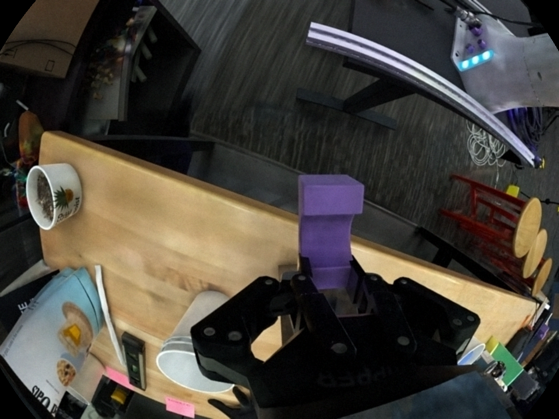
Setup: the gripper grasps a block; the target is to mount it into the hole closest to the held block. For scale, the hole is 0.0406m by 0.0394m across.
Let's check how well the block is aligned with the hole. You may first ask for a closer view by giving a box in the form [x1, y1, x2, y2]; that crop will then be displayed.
[180, 130, 460, 410]
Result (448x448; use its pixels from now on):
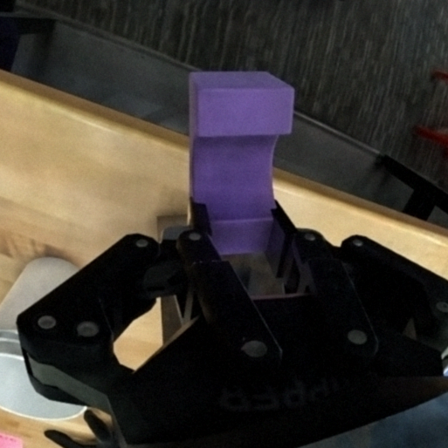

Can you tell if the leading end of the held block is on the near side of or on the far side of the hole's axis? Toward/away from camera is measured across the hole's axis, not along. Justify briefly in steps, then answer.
Leading end at [229, 230], hole at [222, 294]
Gap along the axis ≈ 30.1 mm
Pushed straight in, it lands at [226, 276]
Its miss has a component of 17.6 px to the far side
Scale that way ≈ 1.24 px/mm
Offset = 17.6 / 1.24 = 14.2 mm
Answer: far side

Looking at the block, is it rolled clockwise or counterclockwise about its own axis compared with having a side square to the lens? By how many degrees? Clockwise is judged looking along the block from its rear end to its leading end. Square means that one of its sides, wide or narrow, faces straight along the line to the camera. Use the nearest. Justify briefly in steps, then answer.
Across its leading end, its midline runs from [191, 232] to [265, 228]
Square to the camera, that would run from [191, 228] to [267, 232]
So it's rolled about 12° counterclockwise
Answer: counterclockwise, 12 degrees

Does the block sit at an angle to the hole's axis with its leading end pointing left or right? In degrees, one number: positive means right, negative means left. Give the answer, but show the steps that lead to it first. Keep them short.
Leading end at [229, 230]
50 mm back along its center line: [235, 135]
If it were straight, that would be at [232, 134]
The difference has a component of 2.3 px right
At about 2.27 px/mm, that's 2.3 / 2.27 = 1.0 mm
Its rear end leans asin(1.0 / 50) = 1° that way, so its leading end points left
Answer: -1

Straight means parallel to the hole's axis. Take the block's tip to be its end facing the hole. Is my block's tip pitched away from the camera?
Yes.

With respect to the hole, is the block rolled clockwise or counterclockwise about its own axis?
clockwise

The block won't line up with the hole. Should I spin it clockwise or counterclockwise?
Spin it 2° counterclockwise.
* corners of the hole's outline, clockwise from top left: [180, 272], [251, 266], [271, 316], [187, 326]
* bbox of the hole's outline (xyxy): [180, 266, 271, 326]
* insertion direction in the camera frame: [0.04, 0.96, 0.28]
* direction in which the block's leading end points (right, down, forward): [0.03, 0.95, 0.31]
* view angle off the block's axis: 55 degrees
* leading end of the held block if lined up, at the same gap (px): [226, 247]
